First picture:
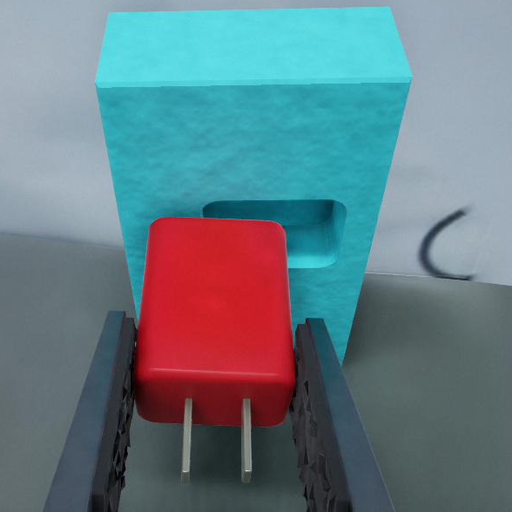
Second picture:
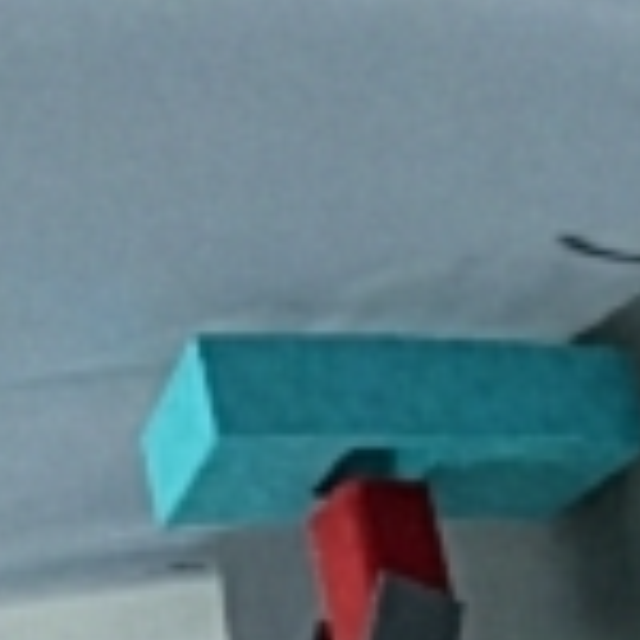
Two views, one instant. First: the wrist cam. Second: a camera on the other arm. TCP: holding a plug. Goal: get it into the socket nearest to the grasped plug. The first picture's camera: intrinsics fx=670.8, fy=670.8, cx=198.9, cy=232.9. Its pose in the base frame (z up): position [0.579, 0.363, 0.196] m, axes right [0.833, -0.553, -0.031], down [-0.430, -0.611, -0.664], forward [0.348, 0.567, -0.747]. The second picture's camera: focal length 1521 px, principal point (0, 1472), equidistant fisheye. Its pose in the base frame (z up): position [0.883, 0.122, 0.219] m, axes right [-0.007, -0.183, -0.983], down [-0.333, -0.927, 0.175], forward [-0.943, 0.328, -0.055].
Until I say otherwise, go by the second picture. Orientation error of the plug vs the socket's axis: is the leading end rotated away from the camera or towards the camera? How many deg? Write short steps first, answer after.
If it were straight, the plug would be seen about 71° from end-on
It's seen about 72° from end-on
Its back end leans 72 - 71 = 1° away from the camera, so its leading end points towards the camera
=> Towards, 1°
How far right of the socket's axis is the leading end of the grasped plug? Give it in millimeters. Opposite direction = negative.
-4.1
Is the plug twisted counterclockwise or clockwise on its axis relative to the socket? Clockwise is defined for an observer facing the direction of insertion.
Clockwise
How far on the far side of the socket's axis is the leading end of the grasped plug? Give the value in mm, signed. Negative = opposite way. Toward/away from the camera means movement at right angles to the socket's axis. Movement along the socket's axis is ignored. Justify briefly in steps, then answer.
The second picture: leading end at (366, 497), socket at (376, 472)
The first picture: leading end at (215, 246), socket at (271, 236)
Let g be the gap along the axis, d the offset away from the second picture's camera, and s the offset to the right in the second picture
s ≈ -4.1 mm
In the second picture it looks 6.8 mm out along the axis: 0.94 g + 0.34 d = 6.8
In the first picture it looks -15.3 mm across the axis (right is positive): -0.95 d + 0.3 s = -15.3
Solving: g = 1.9 mm, d = 14.8 mm
=> 14.8
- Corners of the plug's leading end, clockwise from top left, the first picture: (148, 212), (286, 218), (276, 277), (152, 272)
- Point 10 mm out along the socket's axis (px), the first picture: (273, 264)
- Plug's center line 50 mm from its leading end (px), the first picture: (212, 418)
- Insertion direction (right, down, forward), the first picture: [0.02, -0.75, 0.66]
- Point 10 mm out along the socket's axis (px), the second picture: (383, 505)
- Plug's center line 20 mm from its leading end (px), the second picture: (380, 563)
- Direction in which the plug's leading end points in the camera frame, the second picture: [-0.17, -0.94, -0.28]
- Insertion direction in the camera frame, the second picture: [-0.15, -0.95, -0.26]
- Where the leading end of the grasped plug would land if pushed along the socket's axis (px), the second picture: (365, 491)
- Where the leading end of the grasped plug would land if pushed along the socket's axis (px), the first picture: (215, 241)
